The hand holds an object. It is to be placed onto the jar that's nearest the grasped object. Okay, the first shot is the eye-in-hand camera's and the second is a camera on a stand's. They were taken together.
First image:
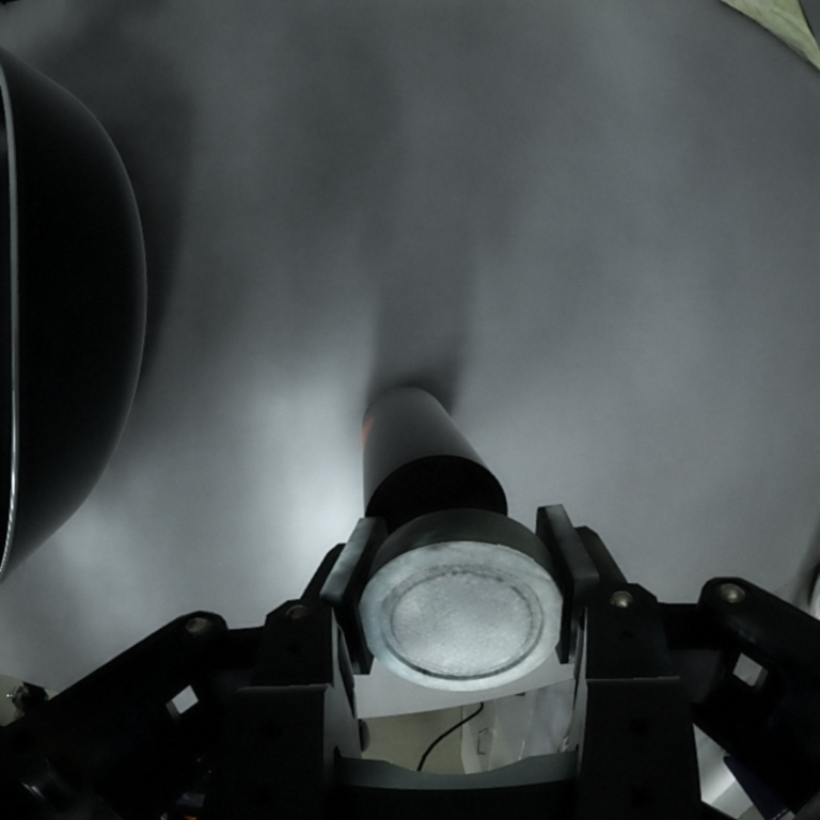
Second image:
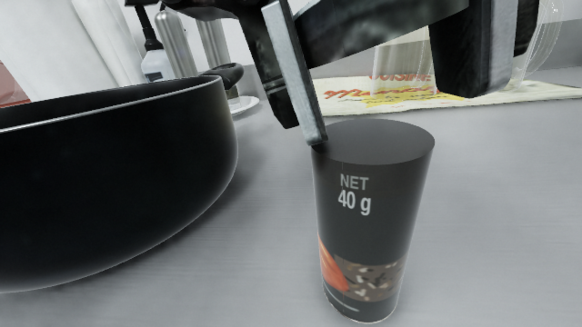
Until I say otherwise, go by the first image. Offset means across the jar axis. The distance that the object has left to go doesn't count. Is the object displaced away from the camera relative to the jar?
Yes

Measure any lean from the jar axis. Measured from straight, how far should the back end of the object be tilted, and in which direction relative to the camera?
5°, away from the camera

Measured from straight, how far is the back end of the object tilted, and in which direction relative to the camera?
5°, toward the camera

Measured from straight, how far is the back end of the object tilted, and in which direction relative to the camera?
5°, toward the camera

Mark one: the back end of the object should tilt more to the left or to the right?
right

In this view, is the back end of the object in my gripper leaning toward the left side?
Yes
